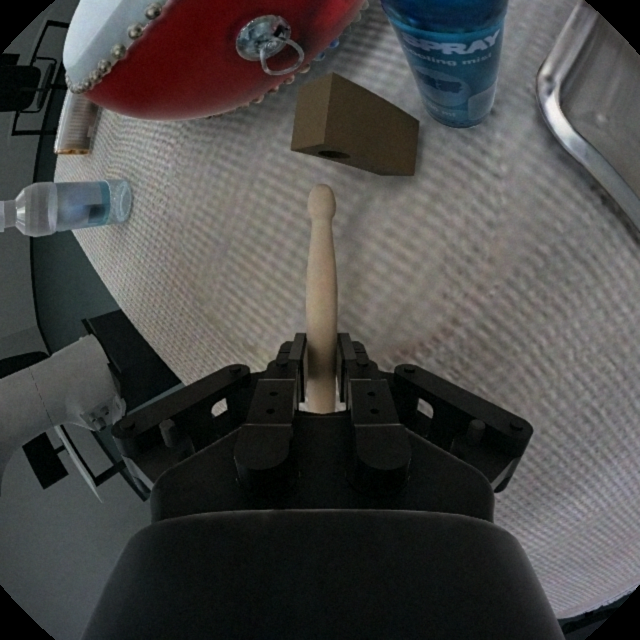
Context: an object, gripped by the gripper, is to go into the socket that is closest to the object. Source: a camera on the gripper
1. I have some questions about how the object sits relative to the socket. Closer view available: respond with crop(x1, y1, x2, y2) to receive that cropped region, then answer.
crop(230, 130, 390, 290)
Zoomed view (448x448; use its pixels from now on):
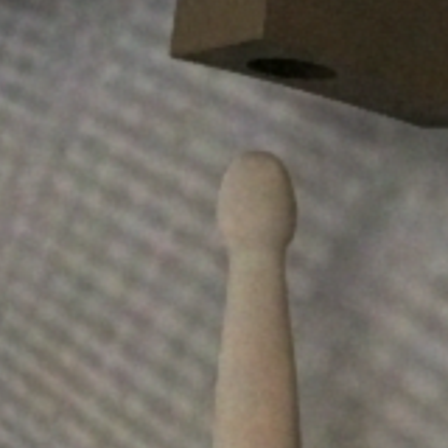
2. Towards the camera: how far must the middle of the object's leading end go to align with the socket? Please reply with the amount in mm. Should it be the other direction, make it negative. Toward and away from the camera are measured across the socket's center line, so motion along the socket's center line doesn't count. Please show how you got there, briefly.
Leading end at (257, 151), socket at (291, 69)
Gap along the axis ≈ 13.3 mm
Pushed straight in, it lands at (265, 76)
Its miss has a component of 10.2 px farther from the camera
Scale that way ≈ 1.25 px/mm
Offset = 10.2 / 1.25 = 8.2 mm
Answer: 8.2
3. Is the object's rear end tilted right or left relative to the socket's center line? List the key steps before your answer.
Leading end at (257, 151)
30 mm back along its center line: (257, 325)
If it were straight, that would be at (237, 323)
The difference has a component of 20.1 px right
At about 5.88 px/mm, that's 20.1 / 5.88 = 3.4 mm
Its rear end leans asin(3.4 / 30) = 7° that way, so its leading end points left
Answer: right
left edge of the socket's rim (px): (245, 64)
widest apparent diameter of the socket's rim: 92 px
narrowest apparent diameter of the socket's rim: 19 px
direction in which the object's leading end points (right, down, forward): [0.00, -0.96, -0.28]
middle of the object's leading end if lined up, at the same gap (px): (282, 148)
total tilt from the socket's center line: 8°
